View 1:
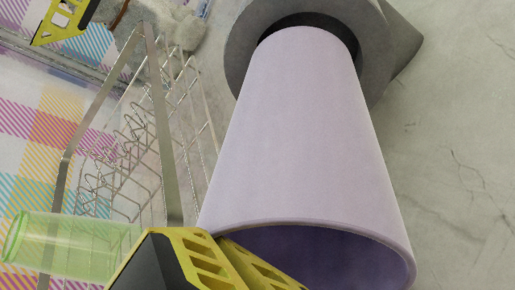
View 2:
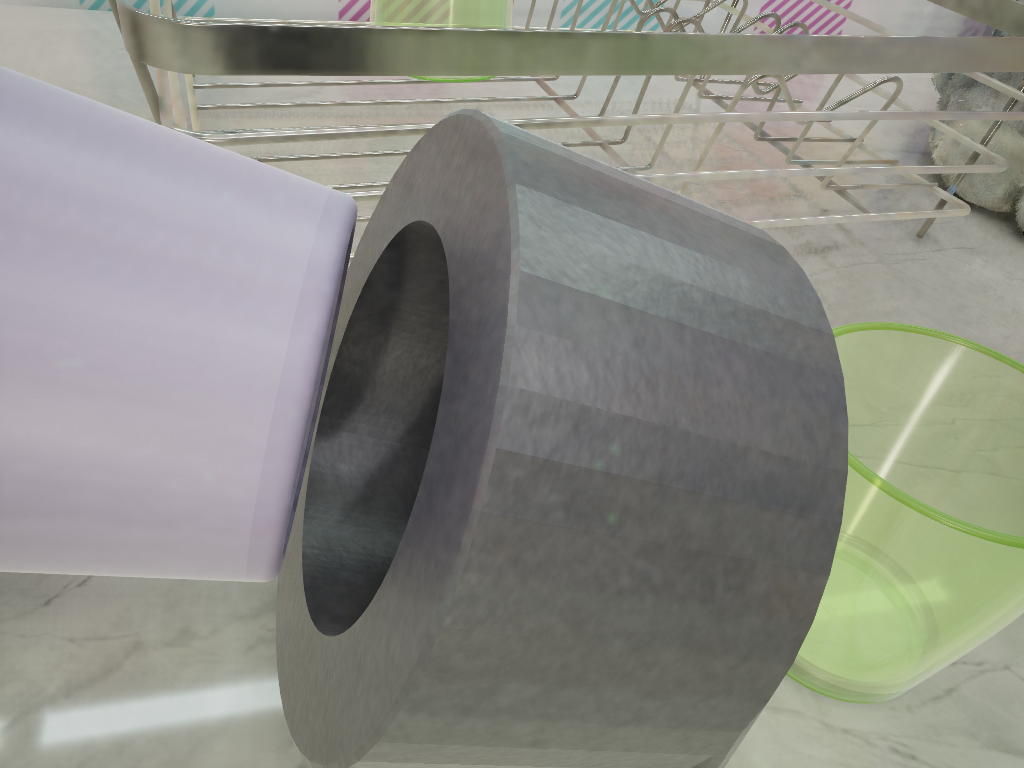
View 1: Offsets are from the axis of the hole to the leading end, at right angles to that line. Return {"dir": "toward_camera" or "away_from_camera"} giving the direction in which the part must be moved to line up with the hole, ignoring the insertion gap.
{"dir": "away_from_camera"}

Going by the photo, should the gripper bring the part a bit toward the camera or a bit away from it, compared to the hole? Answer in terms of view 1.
A bit away from the camera, 3 mm.

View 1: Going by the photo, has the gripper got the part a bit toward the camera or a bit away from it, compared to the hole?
A bit toward the camera, 3 mm.

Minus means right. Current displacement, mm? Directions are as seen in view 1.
4 mm

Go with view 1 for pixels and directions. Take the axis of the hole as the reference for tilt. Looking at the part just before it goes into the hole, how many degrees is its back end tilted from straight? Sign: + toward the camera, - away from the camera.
-13°

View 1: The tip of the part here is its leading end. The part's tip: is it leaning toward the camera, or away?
toward
